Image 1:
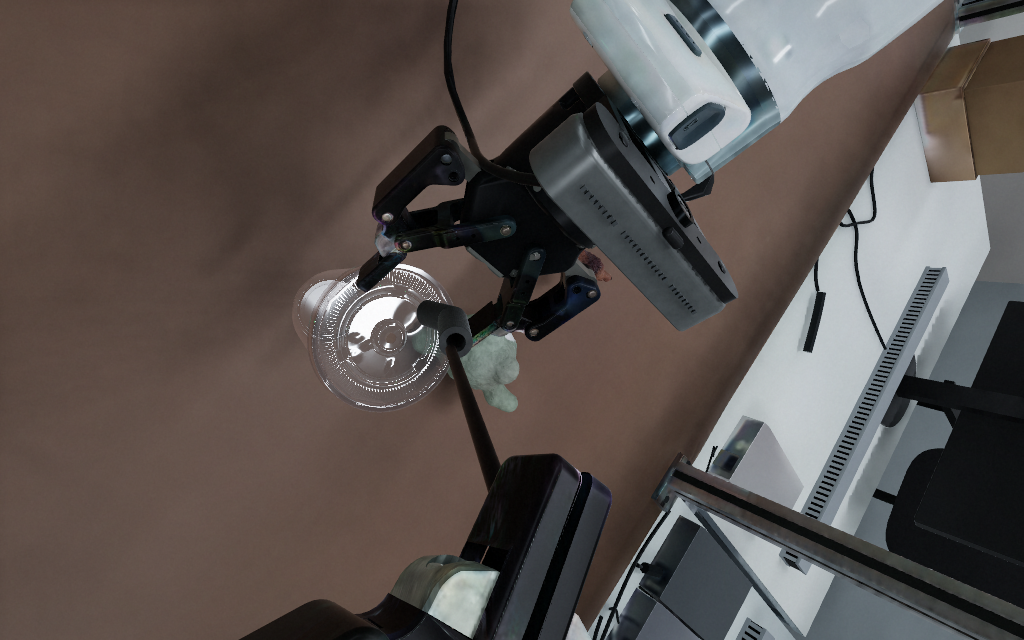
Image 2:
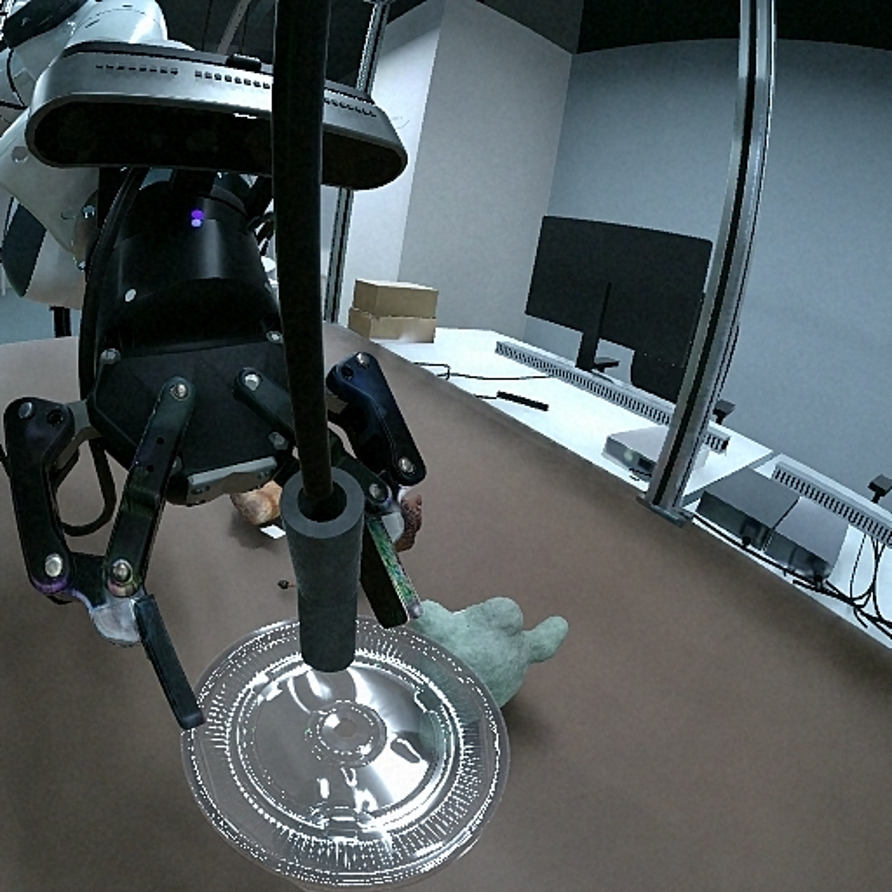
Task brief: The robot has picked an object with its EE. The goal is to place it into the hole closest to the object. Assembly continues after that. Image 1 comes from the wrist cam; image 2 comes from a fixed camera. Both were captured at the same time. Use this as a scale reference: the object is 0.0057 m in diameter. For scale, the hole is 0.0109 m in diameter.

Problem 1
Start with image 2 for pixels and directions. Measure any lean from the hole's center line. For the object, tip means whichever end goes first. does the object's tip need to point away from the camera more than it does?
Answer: yes
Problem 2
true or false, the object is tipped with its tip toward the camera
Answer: true
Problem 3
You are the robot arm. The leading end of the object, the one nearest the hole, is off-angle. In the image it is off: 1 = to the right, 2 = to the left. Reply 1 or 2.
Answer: 1
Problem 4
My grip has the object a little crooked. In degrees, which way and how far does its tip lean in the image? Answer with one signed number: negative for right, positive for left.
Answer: -2°
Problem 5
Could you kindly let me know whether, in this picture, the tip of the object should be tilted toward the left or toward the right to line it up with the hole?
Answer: The tip should be tilted toward the left.
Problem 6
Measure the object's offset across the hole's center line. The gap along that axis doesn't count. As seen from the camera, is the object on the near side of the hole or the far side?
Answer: near
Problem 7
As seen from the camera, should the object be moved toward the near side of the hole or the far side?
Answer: far
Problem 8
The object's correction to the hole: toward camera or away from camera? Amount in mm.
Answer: Away from camera, 3 mm.
